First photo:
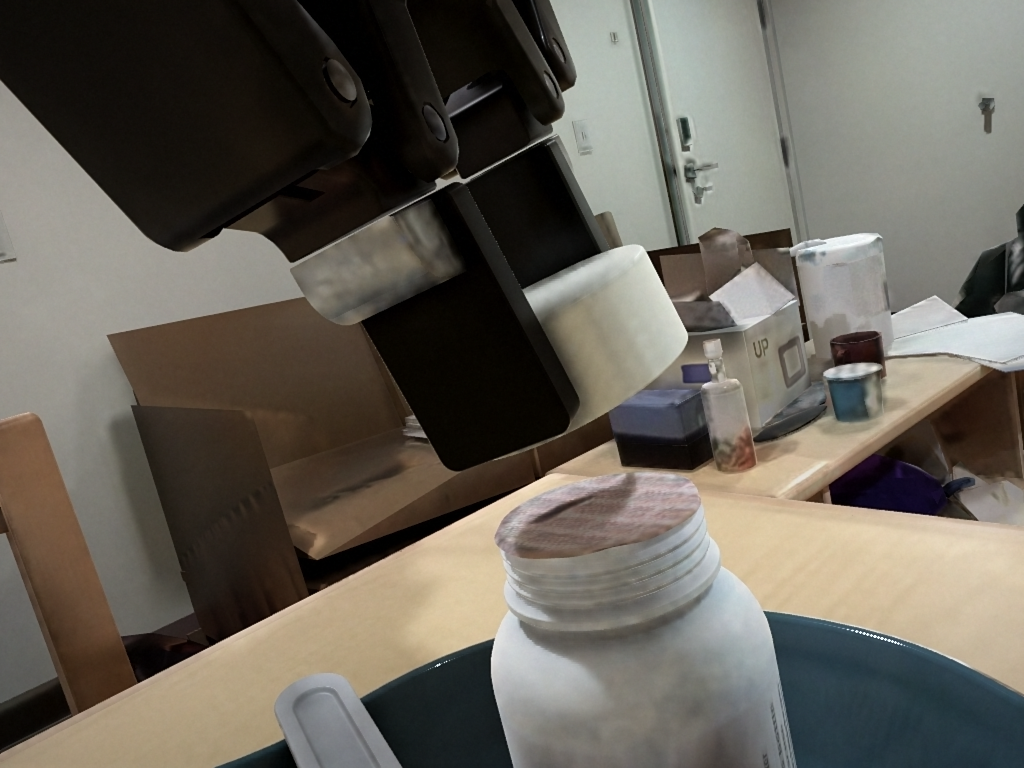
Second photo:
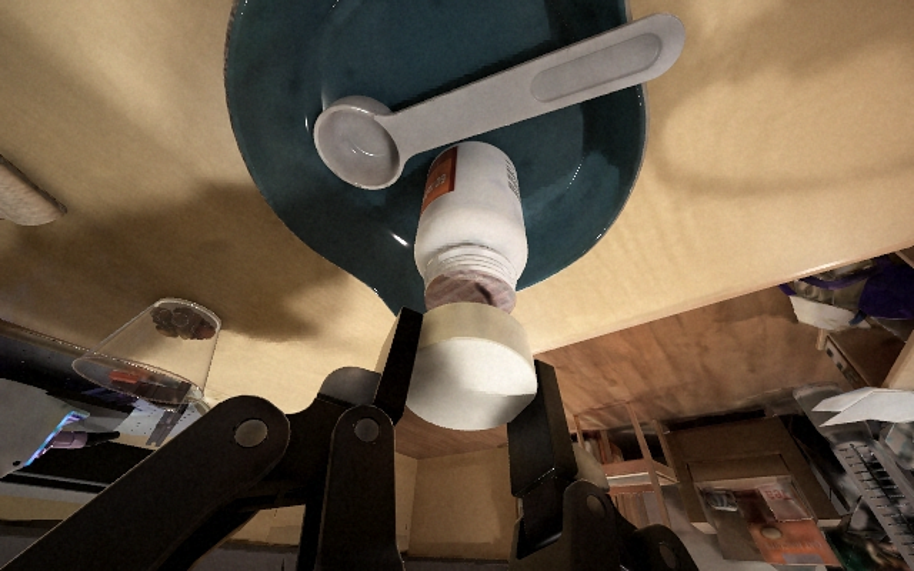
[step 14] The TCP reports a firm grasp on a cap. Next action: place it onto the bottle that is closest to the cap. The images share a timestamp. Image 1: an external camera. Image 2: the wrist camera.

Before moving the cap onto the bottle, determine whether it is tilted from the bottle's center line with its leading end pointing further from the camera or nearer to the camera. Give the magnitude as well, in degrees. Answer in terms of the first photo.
further, 2°
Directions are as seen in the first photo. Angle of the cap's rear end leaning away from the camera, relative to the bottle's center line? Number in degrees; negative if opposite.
-2
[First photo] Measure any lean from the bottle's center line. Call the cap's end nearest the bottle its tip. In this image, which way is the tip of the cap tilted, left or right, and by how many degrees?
Right, 15 degrees
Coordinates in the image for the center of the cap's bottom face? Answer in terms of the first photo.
[569, 392]
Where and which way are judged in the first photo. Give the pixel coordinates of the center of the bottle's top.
[597, 509]
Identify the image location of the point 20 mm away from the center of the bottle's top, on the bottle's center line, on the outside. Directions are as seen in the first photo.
[573, 400]
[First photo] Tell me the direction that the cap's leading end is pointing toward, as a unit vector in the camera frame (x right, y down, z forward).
[0.47, 0.86, 0.20]
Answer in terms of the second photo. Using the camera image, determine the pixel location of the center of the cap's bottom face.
[467, 351]
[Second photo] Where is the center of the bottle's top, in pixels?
[468, 303]
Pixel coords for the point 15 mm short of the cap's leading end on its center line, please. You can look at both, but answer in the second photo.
[466, 385]
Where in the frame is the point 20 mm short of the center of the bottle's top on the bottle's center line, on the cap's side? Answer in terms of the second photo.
[467, 347]
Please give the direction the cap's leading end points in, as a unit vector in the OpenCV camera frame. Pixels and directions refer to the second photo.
[0.05, -0.56, 0.83]
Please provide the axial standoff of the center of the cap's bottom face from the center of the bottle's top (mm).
21.6 mm
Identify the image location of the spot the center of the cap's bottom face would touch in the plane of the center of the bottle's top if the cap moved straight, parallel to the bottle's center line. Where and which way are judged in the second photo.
[468, 302]
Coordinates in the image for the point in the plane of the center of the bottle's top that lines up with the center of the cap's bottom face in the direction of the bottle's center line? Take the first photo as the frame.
[595, 510]
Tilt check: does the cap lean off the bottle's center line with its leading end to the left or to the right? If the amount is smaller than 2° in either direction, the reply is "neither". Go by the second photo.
neither
